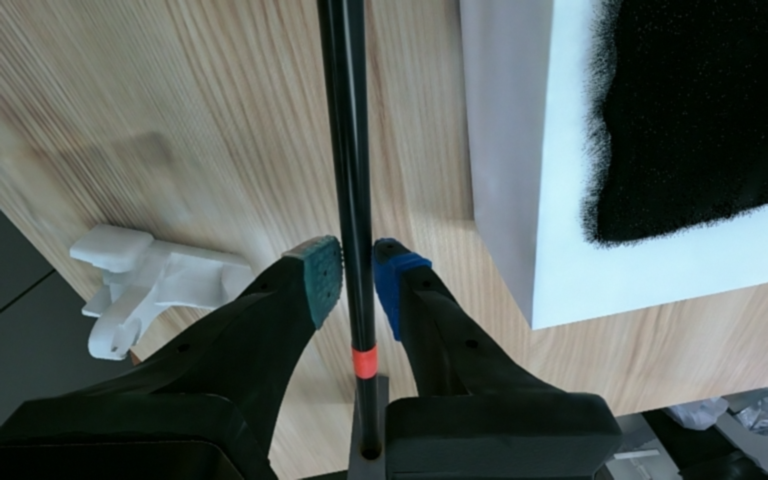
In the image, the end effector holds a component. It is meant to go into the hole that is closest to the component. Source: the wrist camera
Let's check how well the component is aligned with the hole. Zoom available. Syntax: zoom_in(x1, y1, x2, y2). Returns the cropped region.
zoom_in(320, 380, 420, 480)
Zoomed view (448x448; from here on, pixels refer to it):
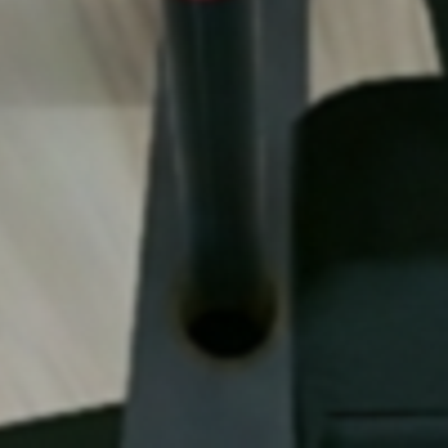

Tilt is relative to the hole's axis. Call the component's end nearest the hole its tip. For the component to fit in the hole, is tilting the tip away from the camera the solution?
No

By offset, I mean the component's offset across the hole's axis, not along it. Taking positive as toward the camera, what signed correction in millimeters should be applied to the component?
+3.8 mm

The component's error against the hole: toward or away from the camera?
Away

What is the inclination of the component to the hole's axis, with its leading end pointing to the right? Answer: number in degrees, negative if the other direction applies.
3.8
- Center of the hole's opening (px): [228, 304]
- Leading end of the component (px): [227, 267]
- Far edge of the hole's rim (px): [232, 252]
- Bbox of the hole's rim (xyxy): [178, 252, 278, 359]
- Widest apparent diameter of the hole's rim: 108 px
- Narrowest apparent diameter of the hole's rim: 100 px
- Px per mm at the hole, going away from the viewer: 7.4
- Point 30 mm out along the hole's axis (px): [237, 186]
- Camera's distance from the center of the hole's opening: 24.7 cm
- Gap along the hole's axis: 2.4 mm
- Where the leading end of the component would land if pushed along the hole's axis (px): [226, 276]
